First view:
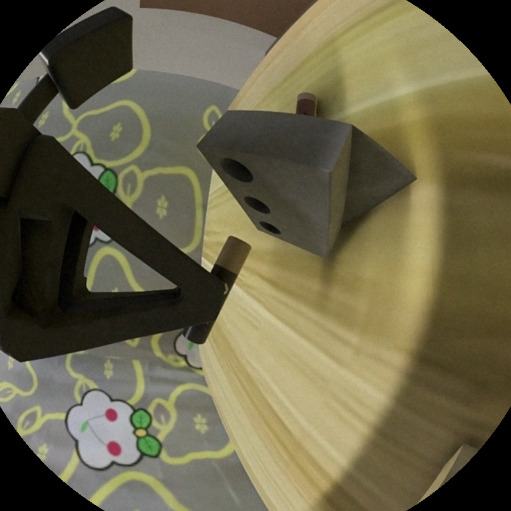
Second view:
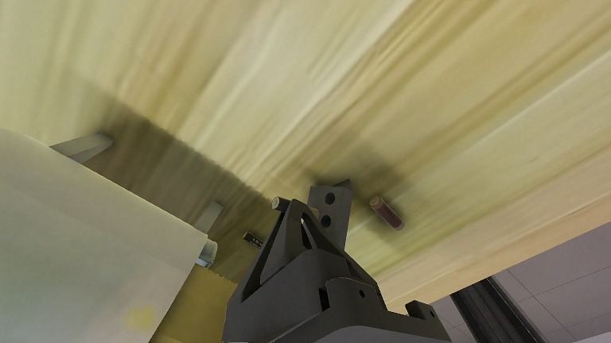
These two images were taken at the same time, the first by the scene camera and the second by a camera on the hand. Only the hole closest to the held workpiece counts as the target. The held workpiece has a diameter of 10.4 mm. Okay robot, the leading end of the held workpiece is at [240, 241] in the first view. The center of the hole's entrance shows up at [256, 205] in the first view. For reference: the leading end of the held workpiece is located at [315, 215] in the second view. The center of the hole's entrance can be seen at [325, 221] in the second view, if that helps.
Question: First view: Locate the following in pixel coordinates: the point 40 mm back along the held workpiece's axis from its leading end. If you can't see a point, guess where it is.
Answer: [196, 330]

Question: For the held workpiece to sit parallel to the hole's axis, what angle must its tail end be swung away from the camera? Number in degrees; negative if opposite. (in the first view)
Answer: 0

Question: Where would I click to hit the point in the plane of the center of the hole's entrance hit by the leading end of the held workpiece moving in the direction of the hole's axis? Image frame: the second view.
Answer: [326, 218]

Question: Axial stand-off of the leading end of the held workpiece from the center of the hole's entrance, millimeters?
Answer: 15.3 mm

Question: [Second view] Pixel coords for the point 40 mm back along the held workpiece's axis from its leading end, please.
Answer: [279, 203]

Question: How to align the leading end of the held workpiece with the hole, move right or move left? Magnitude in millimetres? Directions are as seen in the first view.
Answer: Left, 1.6 mm

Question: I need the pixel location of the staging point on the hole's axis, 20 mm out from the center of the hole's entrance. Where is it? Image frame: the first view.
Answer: [231, 249]

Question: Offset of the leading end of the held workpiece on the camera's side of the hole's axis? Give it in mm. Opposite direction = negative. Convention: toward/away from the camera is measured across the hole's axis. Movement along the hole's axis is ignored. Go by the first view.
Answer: -2.8

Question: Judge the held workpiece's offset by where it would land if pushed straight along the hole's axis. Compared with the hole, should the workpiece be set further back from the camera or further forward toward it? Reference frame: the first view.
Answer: Further forward

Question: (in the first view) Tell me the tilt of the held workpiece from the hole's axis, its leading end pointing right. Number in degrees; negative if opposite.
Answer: -2

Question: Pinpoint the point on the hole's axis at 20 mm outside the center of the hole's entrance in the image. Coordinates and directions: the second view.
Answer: [310, 217]

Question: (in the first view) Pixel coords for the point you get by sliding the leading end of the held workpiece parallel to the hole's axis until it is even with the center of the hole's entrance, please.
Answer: [259, 209]
